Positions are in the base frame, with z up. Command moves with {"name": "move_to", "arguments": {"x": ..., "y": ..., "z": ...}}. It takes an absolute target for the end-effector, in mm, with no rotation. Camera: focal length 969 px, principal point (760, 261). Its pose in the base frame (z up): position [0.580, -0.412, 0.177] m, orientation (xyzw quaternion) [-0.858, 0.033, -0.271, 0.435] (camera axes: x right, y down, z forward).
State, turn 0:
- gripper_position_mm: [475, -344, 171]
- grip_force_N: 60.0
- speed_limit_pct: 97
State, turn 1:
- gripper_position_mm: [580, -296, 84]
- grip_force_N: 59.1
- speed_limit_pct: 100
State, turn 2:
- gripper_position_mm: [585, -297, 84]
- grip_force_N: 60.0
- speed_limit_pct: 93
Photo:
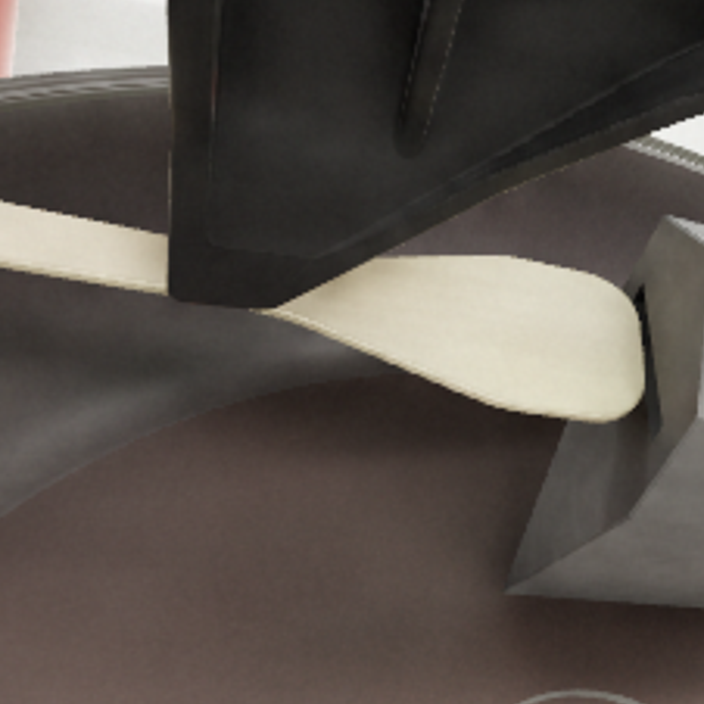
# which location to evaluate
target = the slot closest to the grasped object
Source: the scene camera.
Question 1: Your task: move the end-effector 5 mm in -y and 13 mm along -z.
{"name": "move_to", "arguments": {"x": 585, "y": -302, "z": 71}}
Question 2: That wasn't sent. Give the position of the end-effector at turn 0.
[475, -344, 171]
